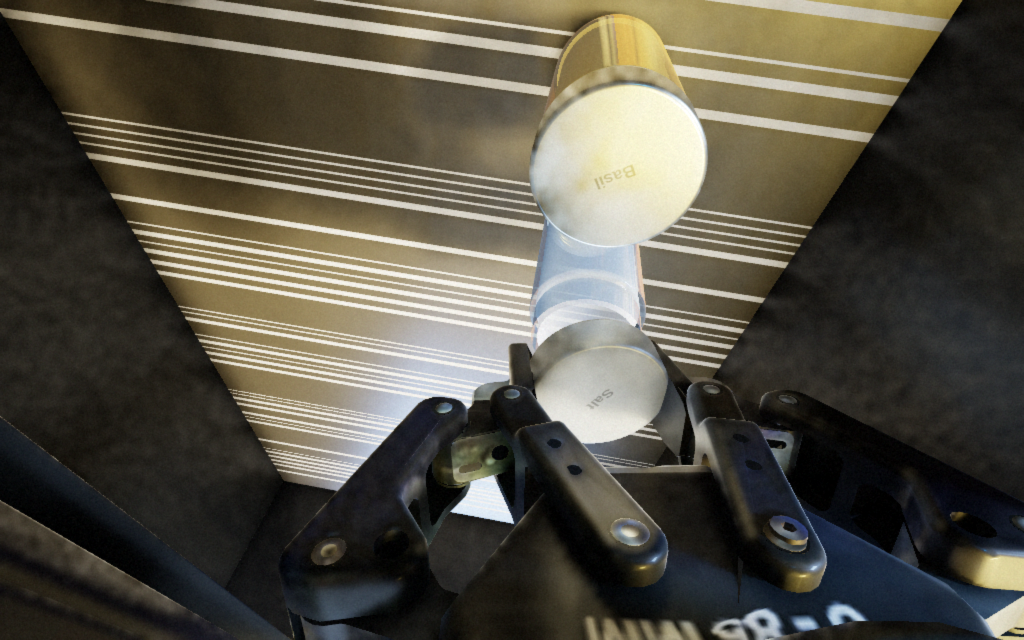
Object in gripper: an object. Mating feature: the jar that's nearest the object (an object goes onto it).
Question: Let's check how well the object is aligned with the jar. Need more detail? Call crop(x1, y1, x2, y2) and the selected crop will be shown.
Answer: crop(450, 260, 650, 460)
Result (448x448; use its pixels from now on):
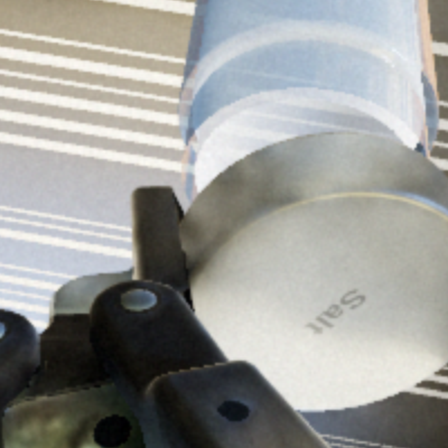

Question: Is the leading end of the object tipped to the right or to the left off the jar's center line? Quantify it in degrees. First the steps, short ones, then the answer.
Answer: Leading end at (318, 249)
10 mm back along its center line: (331, 295)
If it were straight, that would be at (317, 302)
The difference has a component of 13.9 px to the right
At about 7.05 px/mm, that's 13.9 / 7.05 = 2.0 mm
Its rear end leans asin(2.0 / 10) = 12° that way, so its leading end points to the left
Answer: Left, 12 degrees

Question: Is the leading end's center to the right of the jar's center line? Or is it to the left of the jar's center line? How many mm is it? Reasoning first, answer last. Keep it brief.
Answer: Leading end at (318, 249), jar at (305, 132)
Gap along the axis ≈ 22.7 mm
Pushed straight on, it lands at (319, 146)
Its miss has a component of 15.0 px to the right
Scale that way ≈ 6.04 px/mm
Offset = 15.0 / 6.04 = 2.5 mm
Answer: Right, 2.5 mm

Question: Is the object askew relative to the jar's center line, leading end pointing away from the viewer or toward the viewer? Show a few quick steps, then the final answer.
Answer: If it were straight, the object would be seen about 50° from end-on
It's seen about 43° from end-on
Its rear end leans 50 - 43 = 7° toward the viewer, so its leading end points away from the viewer
Answer: Away

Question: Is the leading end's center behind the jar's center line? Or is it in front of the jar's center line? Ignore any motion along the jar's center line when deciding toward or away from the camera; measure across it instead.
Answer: Behind

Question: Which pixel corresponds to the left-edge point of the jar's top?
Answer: (180, 129)

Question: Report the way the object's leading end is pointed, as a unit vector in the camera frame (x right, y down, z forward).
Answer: [-0.04, -0.57, 0.82]

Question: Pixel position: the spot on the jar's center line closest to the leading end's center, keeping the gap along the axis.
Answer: (301, 235)
